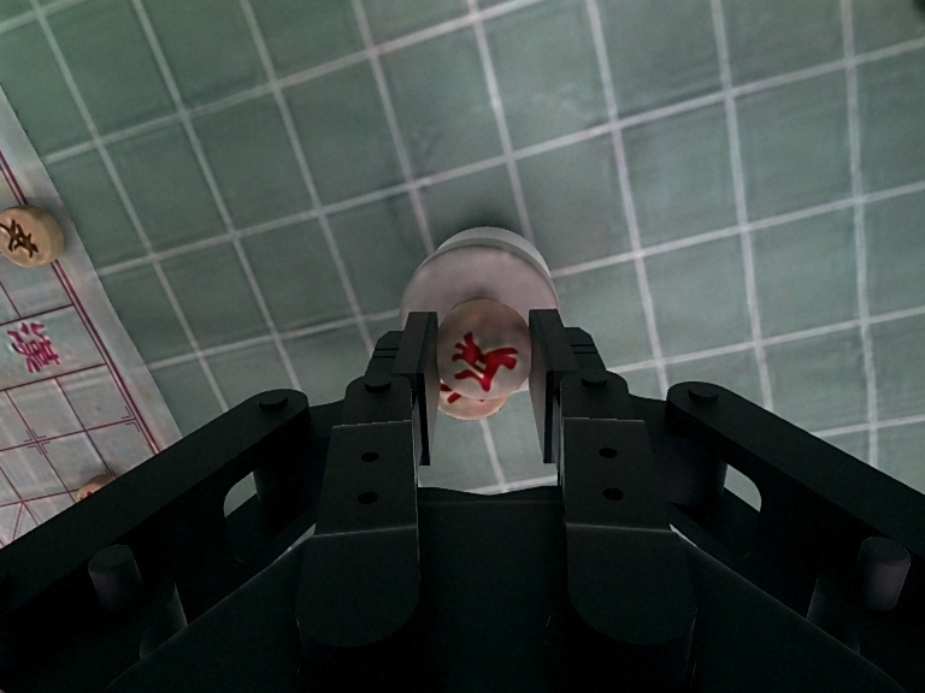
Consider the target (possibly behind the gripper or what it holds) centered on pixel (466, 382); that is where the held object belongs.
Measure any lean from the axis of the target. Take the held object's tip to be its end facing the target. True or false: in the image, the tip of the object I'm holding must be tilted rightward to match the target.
True
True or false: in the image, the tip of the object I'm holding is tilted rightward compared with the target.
False
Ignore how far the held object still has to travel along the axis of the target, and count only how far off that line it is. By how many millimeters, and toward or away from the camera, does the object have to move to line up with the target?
16 mm away from the camera.
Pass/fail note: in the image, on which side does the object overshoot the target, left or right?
Right
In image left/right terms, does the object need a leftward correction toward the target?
Yes
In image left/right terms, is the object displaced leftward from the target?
No
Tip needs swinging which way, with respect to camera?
Away from the camera.
